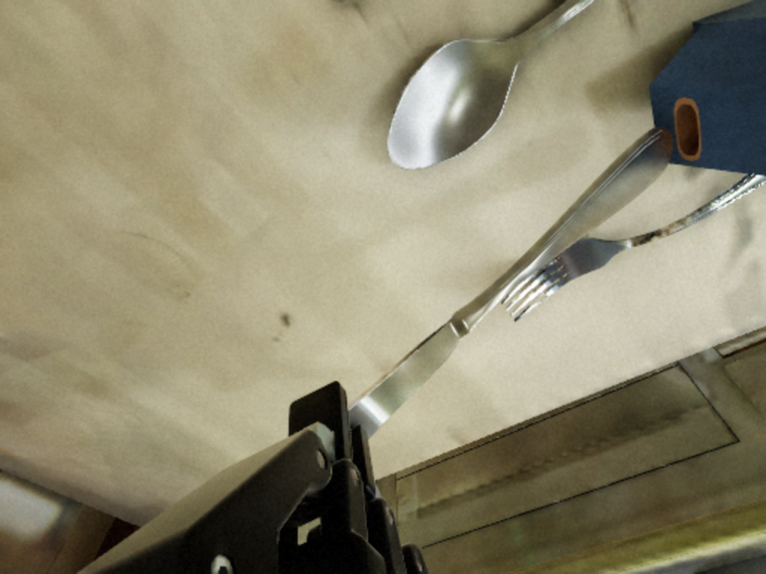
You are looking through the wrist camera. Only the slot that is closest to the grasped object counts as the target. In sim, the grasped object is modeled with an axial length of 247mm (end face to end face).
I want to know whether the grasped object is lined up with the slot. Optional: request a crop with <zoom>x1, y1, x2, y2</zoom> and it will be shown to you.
<zoom>486, 40, 766, 320</zoom>
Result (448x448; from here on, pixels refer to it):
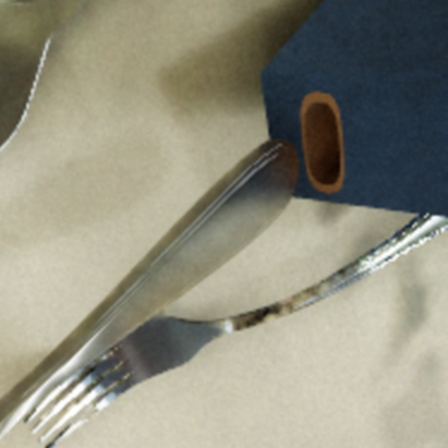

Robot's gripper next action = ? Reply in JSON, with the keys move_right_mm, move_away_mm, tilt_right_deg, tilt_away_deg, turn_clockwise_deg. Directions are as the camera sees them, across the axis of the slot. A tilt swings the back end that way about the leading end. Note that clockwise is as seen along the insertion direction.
{"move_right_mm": 3.0, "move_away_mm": -4.8, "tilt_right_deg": 7, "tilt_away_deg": 1, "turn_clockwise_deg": 0}
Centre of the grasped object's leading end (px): (292, 161)
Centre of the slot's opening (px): (322, 145)
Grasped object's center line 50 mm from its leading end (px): (155, 284)
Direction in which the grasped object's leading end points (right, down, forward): [0.75, -0.65, 0.11]
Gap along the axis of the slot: 4 mm
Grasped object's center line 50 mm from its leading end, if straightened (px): (173, 300)
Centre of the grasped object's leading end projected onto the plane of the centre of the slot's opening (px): (301, 150)
